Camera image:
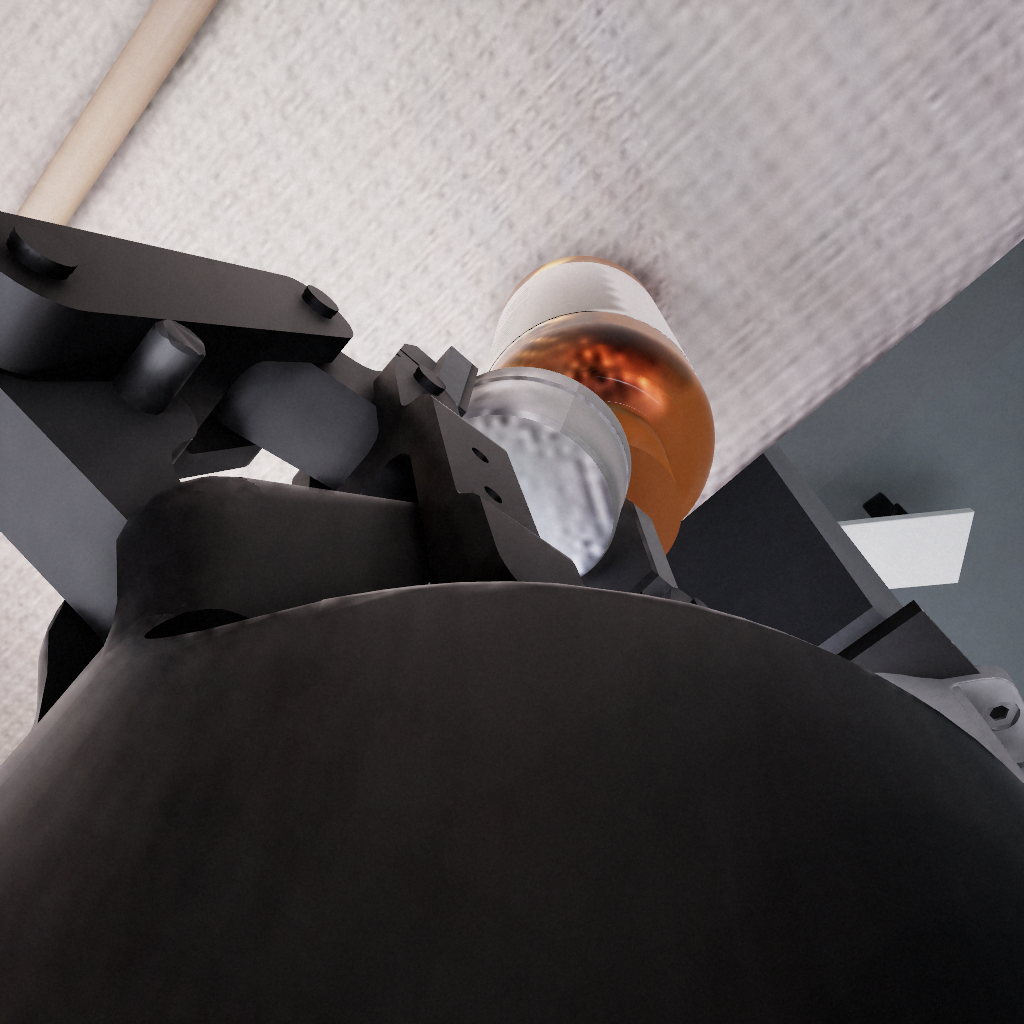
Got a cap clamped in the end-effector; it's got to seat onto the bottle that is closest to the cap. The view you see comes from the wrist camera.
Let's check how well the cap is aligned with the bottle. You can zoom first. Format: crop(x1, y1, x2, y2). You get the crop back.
crop(360, 210, 840, 690)
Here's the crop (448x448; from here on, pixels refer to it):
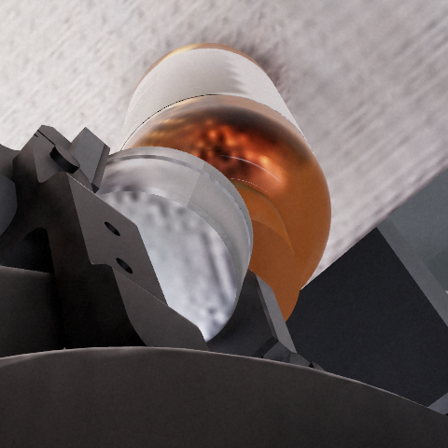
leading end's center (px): [157, 233]
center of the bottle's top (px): [225, 286]
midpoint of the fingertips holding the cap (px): [147, 250]
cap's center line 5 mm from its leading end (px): [153, 245]
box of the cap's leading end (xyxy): [65, 145, 252, 311]
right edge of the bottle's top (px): [300, 277]
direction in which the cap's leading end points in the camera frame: [0.19, -0.54, 0.82]
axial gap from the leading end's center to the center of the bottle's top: 5.1 mm

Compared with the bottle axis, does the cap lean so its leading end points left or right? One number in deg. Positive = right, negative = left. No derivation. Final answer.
12

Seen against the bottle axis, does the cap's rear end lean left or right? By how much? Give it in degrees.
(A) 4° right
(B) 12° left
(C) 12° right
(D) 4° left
B

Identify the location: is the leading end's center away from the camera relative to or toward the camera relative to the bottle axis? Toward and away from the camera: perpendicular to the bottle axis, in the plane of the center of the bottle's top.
toward

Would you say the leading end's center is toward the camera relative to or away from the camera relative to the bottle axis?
toward

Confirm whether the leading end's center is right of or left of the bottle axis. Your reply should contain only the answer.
left

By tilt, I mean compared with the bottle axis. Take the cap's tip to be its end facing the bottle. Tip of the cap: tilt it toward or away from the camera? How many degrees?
Away, 7°

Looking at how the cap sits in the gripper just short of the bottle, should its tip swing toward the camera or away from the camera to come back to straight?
Its tip should swing 7° away from the camera.
